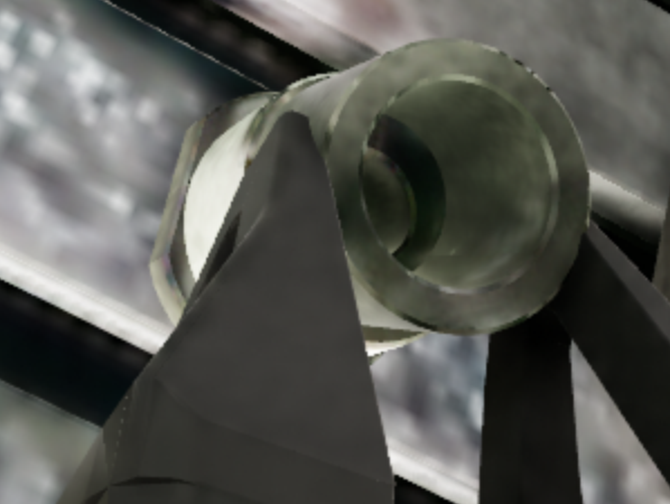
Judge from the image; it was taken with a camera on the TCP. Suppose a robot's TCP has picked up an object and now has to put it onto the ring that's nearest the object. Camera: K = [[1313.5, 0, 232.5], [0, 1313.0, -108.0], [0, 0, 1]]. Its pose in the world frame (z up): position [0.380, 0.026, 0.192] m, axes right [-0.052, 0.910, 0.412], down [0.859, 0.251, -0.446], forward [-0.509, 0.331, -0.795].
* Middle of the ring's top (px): [365, 202]
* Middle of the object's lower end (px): [364, 197]
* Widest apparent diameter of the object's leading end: 251 px
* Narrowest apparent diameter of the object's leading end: 227 px
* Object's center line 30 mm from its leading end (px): [451, 183]
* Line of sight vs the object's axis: 20.2 degrees
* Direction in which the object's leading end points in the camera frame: [-0.25, 0.27, 0.93]
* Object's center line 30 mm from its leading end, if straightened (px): [485, 132]
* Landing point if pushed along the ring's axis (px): [341, 209]

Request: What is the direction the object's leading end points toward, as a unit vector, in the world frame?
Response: [-0.23, 0.15, -0.96]

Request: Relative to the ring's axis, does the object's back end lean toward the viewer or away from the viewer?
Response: Toward

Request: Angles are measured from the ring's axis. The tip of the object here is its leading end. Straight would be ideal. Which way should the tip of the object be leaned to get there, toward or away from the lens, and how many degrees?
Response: Toward the lens, 14.6°

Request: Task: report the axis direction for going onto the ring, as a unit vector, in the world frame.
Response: [0.00, 0.00, -1.00]

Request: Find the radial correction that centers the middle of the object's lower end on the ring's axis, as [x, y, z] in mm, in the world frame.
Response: [-1.7, 4.0, 0.0]

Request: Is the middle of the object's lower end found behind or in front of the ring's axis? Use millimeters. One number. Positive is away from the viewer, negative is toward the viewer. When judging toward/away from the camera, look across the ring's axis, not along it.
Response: -4.2

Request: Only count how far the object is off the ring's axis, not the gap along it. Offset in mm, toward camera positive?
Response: 4.2 mm

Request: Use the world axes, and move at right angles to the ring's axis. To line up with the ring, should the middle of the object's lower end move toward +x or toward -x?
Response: -x
